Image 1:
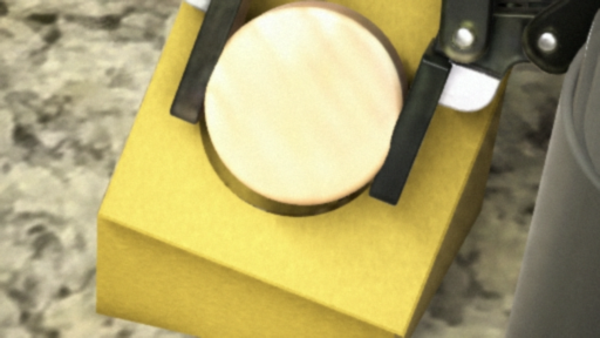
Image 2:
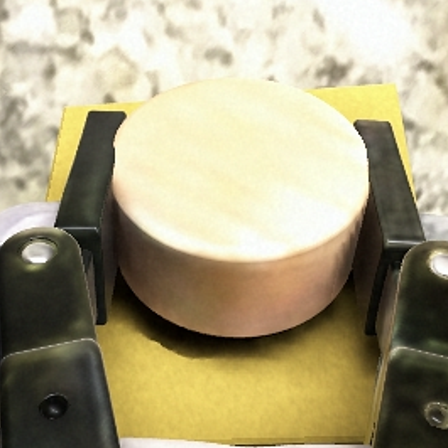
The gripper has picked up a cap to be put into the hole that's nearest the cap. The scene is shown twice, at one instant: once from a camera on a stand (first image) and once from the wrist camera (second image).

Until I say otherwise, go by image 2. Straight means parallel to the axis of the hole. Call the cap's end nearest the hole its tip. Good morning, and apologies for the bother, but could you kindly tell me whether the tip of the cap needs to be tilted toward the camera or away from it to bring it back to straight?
Away

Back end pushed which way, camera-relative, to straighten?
Toward the camera.

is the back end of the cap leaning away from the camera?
yes

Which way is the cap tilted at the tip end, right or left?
Left

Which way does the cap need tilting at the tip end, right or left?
Right

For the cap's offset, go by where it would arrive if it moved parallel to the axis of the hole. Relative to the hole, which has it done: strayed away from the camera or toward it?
toward

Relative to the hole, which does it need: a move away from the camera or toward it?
away

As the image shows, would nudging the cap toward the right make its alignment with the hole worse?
No

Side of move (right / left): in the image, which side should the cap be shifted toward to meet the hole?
Right

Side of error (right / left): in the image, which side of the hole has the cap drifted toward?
Left
